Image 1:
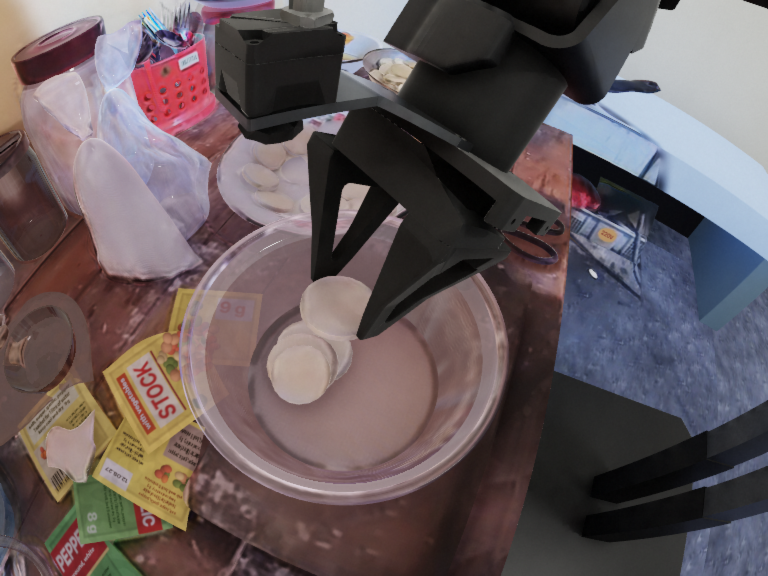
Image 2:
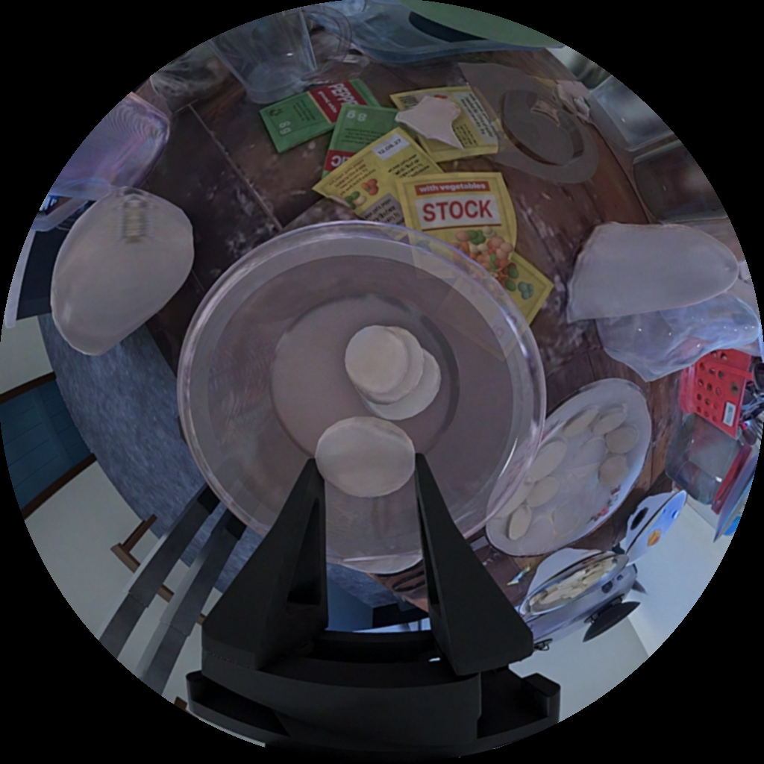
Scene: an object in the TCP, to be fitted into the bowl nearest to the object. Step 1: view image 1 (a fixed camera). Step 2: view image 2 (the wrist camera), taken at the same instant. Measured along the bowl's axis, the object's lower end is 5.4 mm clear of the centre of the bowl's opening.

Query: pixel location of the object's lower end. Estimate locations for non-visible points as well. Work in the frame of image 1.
(338, 309)
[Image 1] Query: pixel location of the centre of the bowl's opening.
(344, 326)
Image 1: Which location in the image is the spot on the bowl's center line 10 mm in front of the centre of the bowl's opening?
(344, 316)
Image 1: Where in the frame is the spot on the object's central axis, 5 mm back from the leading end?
(340, 303)
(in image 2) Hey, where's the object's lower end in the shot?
(365, 456)
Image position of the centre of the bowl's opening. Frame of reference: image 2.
(348, 447)
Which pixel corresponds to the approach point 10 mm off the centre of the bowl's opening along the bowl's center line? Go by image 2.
(345, 460)
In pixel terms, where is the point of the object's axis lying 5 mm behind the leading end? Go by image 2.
(365, 465)
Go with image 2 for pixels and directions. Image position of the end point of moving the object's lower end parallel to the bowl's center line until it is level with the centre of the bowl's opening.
(366, 450)
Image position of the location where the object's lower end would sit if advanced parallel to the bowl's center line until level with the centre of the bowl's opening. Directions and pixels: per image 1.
(338, 315)
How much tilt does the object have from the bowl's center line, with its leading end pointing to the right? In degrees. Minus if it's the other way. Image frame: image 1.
-8
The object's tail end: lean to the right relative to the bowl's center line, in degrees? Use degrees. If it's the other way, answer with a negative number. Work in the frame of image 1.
8
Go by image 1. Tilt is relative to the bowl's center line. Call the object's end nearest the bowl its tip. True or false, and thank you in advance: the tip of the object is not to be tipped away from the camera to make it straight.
False
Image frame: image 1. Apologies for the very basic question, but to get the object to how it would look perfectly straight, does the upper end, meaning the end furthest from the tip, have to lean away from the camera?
No
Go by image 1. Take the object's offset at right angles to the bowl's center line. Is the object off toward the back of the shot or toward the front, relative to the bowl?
Toward the back
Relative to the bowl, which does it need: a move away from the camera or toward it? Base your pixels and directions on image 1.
toward
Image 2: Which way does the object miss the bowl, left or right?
right
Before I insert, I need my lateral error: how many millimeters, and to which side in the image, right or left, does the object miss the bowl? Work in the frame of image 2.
7.6 mm, right
